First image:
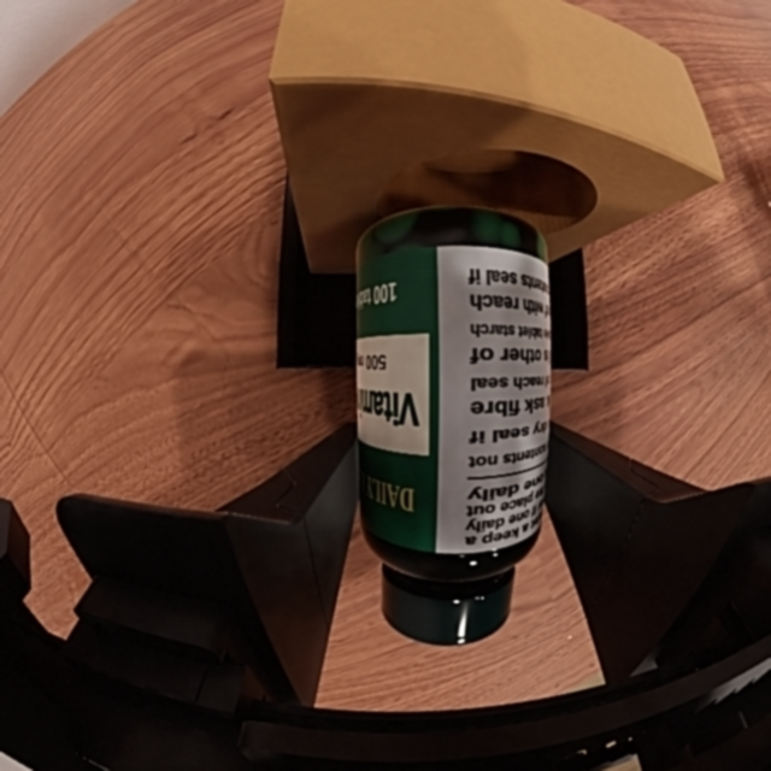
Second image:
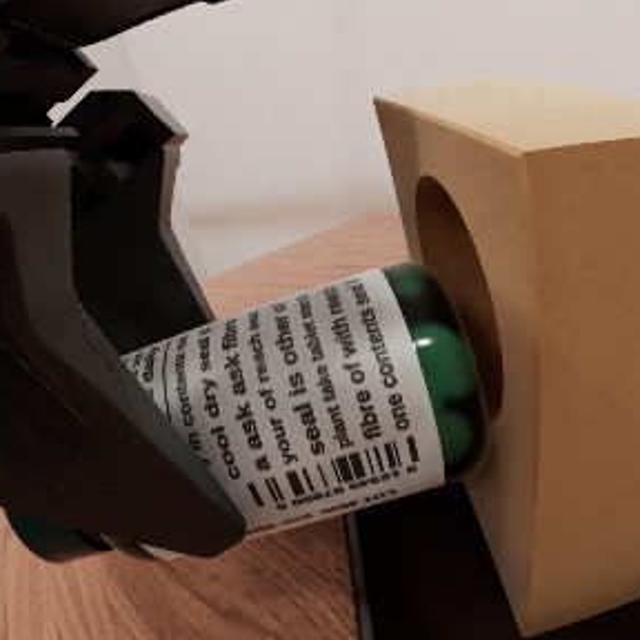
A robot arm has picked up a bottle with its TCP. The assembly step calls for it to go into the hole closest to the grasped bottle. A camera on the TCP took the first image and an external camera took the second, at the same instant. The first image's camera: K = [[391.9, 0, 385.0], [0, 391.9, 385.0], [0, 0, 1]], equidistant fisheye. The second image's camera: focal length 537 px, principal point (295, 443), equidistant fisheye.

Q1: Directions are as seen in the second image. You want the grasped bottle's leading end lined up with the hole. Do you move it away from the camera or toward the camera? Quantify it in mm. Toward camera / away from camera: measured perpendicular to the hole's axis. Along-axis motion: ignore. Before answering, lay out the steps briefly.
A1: The second image: leading end at (456, 363), hole at (455, 299)
The first image: leading end at (450, 233), hole at (487, 207)
Let g be the gap along the axis, d the offset away from the second image's camera, and s the offset downward in the second image
s ≈ 12.8 mm
In the second image it looks 3.3 mm out along the axis: 0.98 g + 0.22 d - 0.01 s = 3.3
In the first image it looks -10.1 mm across the axis (right is positive): -0.99 d + 0.16 s = -10.1
Solving: g = 0.7 mm, d = 12.3 mm
=> Toward, 12.3 mm

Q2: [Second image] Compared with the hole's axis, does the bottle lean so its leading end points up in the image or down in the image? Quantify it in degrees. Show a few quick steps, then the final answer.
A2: Leading end at (456, 363)
50 mm back along its center line: (242, 428)
If it were straight, that would be at (239, 422)
The difference has a component of 6.2 px down in the image
At about 4.44 px/mm, that's 6.2 / 4.44 = 1.4 mm
Its rear end leans asin(1.4 / 50) = 2° that way, so its leading end points up in the image
=> Up, 2°
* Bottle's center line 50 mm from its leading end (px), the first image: (453, 424)
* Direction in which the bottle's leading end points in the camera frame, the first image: [-0.01, -1.00, -0.06]
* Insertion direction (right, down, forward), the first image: [0.00, -1.00, -0.03]
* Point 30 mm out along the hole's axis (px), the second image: (309, 339)
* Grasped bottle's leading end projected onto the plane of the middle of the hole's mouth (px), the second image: (459, 362)
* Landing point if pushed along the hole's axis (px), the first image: (450, 230)

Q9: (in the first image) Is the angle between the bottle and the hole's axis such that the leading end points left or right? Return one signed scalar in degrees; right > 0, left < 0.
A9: 0

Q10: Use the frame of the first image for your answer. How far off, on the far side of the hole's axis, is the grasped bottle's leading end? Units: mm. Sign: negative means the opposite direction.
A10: 15.2

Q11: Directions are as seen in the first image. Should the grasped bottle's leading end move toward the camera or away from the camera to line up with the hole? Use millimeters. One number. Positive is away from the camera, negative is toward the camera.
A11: -15.2
